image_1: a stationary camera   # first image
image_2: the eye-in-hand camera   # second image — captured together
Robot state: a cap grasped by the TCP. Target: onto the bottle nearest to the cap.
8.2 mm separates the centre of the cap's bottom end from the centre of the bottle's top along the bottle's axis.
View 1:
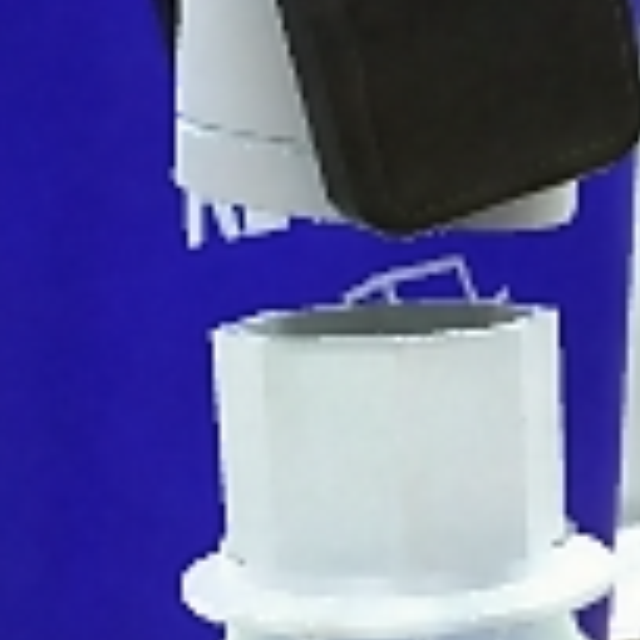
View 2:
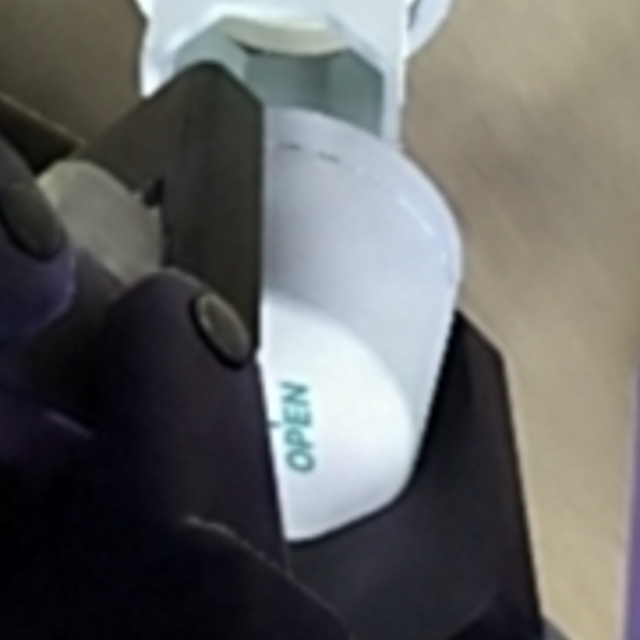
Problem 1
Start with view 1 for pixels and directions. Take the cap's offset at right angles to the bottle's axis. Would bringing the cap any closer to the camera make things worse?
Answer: No
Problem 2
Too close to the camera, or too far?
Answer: Too far.
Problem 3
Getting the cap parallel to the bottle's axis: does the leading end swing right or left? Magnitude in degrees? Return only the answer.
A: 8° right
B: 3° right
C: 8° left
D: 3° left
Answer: A
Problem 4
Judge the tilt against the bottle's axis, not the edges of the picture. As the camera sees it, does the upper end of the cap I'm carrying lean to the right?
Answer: Yes
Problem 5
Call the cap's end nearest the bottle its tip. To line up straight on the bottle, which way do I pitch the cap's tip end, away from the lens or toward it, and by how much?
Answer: Toward the lens, 5°
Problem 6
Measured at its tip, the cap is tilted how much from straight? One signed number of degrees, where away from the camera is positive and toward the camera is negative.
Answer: +5°
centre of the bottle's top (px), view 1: [385, 320]
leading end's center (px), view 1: [374, 198]
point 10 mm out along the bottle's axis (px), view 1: [378, 179]
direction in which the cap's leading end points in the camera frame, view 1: [-0.08, 0.93, 0.36]
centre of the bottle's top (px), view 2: [270, 102]
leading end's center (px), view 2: [297, 233]
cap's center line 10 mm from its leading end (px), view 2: [268, 319]
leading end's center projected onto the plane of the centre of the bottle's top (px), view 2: [305, 164]
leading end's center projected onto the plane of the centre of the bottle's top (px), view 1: [380, 307]
